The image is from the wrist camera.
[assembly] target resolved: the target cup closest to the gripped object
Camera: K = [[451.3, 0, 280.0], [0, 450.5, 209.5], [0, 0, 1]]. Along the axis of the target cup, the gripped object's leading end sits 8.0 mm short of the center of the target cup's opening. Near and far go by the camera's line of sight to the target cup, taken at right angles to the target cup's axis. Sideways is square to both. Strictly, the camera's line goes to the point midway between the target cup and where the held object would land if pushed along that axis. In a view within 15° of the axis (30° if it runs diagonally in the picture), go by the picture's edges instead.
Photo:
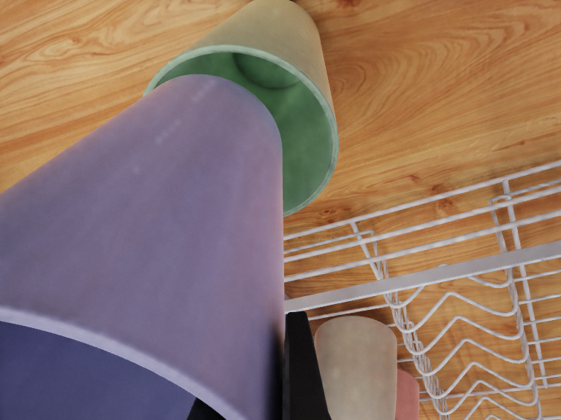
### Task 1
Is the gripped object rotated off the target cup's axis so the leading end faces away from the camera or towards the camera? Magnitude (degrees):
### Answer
3.1° away
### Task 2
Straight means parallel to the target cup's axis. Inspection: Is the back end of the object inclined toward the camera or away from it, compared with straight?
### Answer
The back end is inclined 3.1° toward the camera.
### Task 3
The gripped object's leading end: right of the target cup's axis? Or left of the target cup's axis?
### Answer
left
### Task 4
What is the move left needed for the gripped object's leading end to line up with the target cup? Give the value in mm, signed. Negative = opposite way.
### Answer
-10.8
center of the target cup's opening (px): [236, 146]
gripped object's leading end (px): [209, 144]
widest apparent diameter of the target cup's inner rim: 192 px
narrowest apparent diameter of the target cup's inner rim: 161 px
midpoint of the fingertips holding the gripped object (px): [276, 357]
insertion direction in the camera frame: [0.11, -0.62, 0.77]
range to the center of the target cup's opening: 19.9 cm
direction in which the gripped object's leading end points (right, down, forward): [0.10, -0.58, 0.81]
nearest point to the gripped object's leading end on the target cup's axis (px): [233, 156]
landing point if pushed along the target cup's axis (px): [214, 134]
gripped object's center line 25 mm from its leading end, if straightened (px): [194, 178]
